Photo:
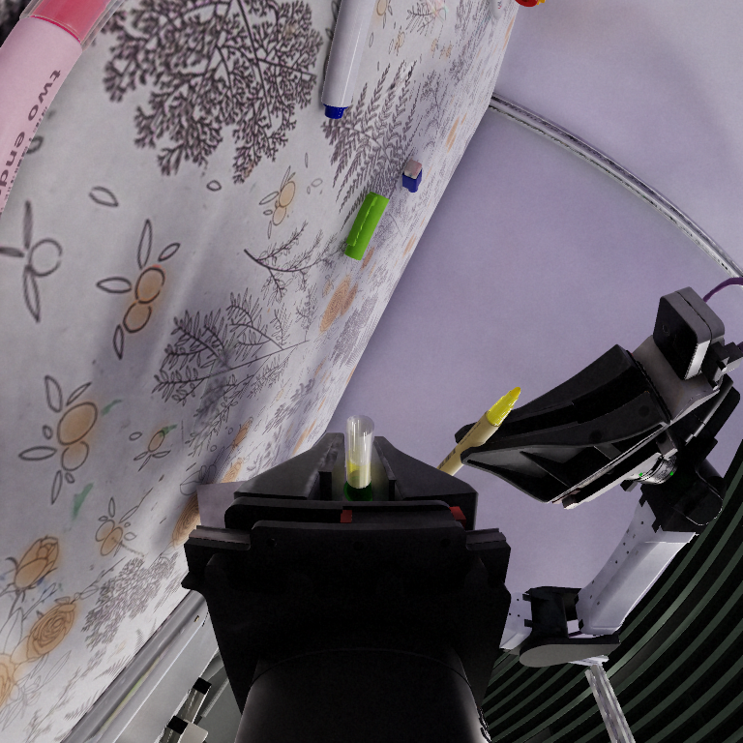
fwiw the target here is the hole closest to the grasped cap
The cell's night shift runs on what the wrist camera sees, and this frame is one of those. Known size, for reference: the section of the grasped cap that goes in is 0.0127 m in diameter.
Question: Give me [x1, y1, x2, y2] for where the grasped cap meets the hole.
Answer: [320, 420, 430, 530]
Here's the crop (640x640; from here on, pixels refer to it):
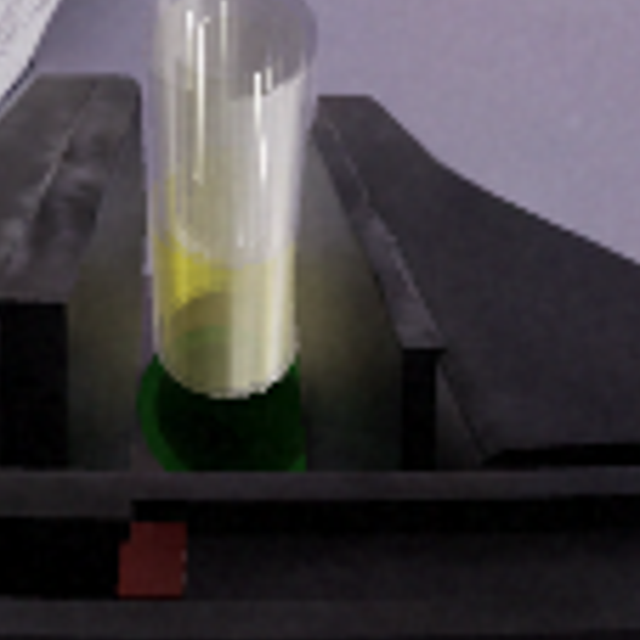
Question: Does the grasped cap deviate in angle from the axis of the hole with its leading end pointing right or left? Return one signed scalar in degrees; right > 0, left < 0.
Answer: 15
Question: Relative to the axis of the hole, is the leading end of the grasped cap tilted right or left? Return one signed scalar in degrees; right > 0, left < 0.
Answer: 15
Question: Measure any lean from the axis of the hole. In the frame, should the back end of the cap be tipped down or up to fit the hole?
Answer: down
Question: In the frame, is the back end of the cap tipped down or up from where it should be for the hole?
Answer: up
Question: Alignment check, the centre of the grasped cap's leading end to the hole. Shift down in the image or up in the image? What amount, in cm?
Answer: 0.27 cm down
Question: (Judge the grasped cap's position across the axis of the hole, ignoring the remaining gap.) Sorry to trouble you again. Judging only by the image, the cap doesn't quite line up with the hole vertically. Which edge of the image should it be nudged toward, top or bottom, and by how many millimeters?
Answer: Bottom, 2.7 mm
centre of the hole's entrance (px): (233, 413)
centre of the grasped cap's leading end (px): (226, 339)
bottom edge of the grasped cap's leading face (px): (225, 398)
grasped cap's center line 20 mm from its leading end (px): (227, 195)
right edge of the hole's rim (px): (310, 422)
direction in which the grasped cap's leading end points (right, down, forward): [-0.03, 0.79, 0.62]
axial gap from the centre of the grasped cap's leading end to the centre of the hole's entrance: 0.95 cm
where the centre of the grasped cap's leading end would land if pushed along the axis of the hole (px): (198, 381)
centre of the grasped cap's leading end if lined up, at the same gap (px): (262, 372)
